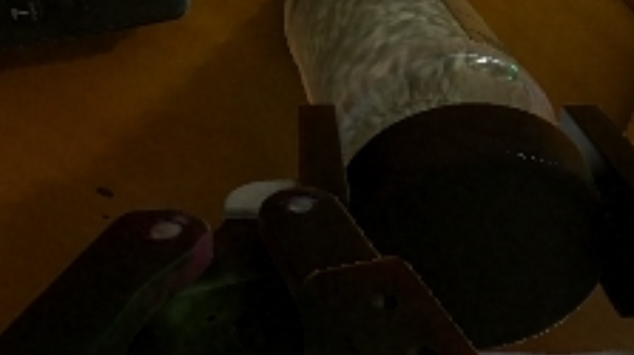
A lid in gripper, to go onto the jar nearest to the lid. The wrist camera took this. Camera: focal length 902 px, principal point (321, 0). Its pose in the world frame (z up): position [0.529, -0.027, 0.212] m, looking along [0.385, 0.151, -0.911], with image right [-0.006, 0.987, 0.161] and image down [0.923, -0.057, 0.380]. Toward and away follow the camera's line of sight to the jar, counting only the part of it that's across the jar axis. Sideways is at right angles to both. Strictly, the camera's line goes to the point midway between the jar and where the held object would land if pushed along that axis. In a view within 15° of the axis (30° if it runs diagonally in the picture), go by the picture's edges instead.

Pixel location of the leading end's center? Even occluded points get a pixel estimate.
(461, 206)
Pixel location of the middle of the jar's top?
(448, 163)
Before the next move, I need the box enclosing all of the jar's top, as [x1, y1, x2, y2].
[332, 58, 560, 259]
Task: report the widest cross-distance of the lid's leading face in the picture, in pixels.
259
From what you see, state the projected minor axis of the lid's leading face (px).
192
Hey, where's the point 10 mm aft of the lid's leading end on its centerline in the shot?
(471, 248)
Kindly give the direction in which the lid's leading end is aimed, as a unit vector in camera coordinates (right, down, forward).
[-0.03, -0.50, 0.87]
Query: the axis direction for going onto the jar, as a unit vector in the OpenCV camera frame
[-0.16, -0.38, 0.91]
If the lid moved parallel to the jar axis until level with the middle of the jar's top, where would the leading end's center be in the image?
(441, 166)
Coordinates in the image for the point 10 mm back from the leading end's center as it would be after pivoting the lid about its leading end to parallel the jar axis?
(480, 242)
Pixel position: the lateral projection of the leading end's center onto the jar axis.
(469, 202)
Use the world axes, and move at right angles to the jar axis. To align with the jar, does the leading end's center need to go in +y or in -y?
+y
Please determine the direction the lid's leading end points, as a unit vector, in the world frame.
[-0.13, 0.13, -0.98]
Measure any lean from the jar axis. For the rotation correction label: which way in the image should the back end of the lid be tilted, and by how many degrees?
Right, 10°
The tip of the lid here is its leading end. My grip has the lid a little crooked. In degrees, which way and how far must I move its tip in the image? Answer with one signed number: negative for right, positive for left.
10°
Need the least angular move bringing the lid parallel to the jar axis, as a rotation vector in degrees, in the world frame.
[-8, -7, 0]
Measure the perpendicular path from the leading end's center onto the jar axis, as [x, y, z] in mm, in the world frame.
[-0.5, 1.3, 0.0]
